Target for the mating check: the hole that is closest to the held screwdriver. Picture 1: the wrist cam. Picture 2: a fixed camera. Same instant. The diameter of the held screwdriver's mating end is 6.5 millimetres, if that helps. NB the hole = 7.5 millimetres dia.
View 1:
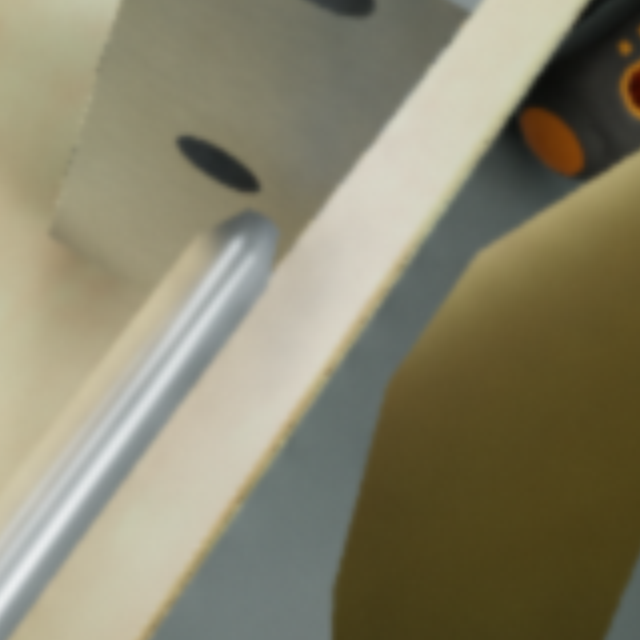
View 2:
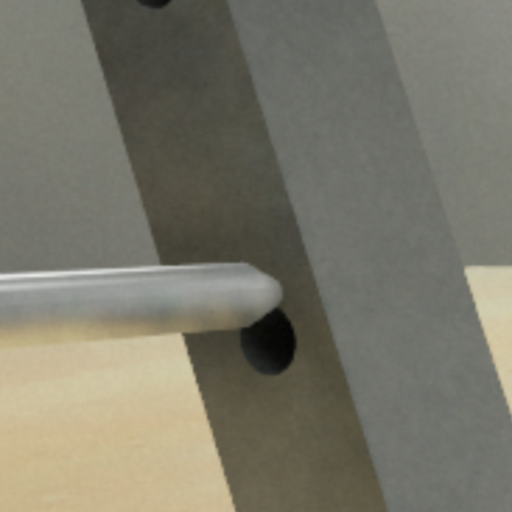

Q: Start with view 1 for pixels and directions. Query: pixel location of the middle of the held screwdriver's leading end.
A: (261, 222)

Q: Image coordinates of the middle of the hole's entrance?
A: (217, 164)

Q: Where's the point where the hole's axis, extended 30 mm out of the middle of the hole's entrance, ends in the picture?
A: (9, 490)

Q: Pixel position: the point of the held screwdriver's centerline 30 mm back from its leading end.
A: (24, 537)

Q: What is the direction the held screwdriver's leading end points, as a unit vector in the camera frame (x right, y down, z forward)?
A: [0.60, -0.73, 0.32]

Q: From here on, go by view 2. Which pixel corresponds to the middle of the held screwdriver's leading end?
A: (271, 293)

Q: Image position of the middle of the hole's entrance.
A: (267, 340)

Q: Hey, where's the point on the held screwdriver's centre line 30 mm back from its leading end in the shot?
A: (16, 309)

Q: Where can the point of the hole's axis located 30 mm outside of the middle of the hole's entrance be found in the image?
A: (44, 384)

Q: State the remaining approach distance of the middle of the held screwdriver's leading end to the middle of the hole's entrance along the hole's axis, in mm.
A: 3.3 mm

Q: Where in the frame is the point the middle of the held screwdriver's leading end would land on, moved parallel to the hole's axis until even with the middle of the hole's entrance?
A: (292, 289)

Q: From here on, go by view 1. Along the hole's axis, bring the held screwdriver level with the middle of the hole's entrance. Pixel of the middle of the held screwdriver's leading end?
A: (283, 187)

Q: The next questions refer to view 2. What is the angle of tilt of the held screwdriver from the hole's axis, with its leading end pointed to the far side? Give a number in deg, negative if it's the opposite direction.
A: -5.2

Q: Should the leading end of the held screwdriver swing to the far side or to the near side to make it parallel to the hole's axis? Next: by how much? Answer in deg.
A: far side, 5.2°

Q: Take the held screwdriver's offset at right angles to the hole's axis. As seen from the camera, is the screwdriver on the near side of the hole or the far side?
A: near
